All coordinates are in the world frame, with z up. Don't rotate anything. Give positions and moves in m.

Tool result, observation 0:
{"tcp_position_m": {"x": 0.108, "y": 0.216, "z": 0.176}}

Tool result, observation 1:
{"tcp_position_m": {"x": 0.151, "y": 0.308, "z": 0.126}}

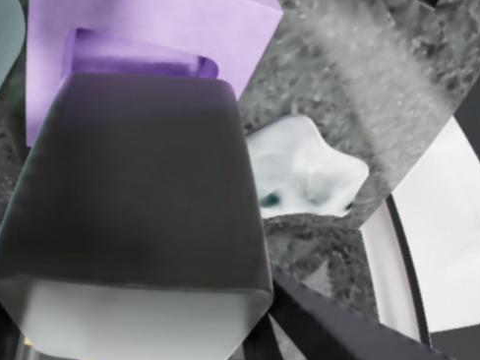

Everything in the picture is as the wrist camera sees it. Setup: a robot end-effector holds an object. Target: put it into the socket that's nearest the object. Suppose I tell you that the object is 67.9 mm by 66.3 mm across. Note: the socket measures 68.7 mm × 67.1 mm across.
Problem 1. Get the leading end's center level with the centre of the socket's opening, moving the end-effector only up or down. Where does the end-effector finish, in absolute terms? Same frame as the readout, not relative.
{"x": 0.151, "y": 0.308, "z": 0.101}
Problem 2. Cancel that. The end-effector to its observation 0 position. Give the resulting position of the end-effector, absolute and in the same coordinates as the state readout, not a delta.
{"x": 0.108, "y": 0.216, "z": 0.176}
